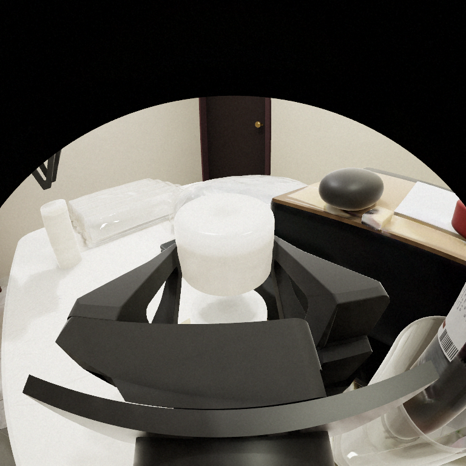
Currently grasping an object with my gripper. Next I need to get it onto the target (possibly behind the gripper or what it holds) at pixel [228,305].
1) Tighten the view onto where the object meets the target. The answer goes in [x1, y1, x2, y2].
[140, 180, 340, 380]
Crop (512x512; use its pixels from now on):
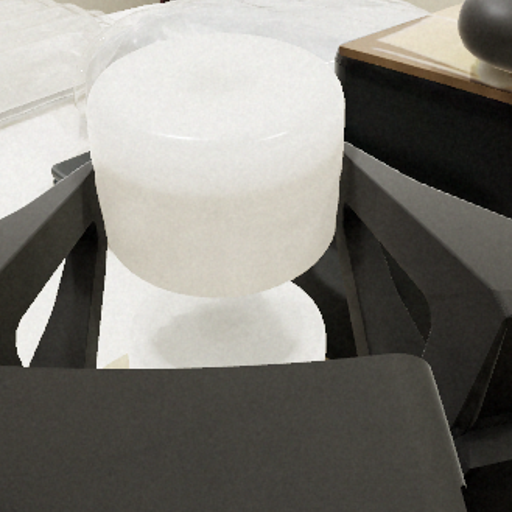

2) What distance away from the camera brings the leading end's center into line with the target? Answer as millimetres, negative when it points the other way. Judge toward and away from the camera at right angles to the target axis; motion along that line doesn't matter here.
-2.6

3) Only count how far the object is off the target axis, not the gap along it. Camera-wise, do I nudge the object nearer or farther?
nearer

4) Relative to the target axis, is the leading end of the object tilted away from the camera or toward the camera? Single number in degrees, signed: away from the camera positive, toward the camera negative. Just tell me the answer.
+7

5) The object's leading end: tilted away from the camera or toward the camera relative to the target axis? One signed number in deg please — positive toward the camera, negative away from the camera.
-7

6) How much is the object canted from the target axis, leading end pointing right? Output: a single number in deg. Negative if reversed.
0

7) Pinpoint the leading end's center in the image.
[220, 211]

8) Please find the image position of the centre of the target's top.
[225, 321]

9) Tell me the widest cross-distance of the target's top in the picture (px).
189 px

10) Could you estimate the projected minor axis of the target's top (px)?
129 px

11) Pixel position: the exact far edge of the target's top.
[222, 262]

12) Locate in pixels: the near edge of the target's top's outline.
[229, 395]

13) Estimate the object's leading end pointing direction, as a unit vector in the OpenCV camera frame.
[0.02, 0.84, 0.54]

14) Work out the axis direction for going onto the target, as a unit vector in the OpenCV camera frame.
[0.02, 0.90, 0.44]

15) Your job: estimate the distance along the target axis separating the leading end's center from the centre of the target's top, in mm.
32.6 mm

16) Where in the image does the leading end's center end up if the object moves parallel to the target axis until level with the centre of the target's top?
[225, 314]

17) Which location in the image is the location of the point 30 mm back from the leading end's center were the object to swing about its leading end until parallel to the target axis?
[215, 90]
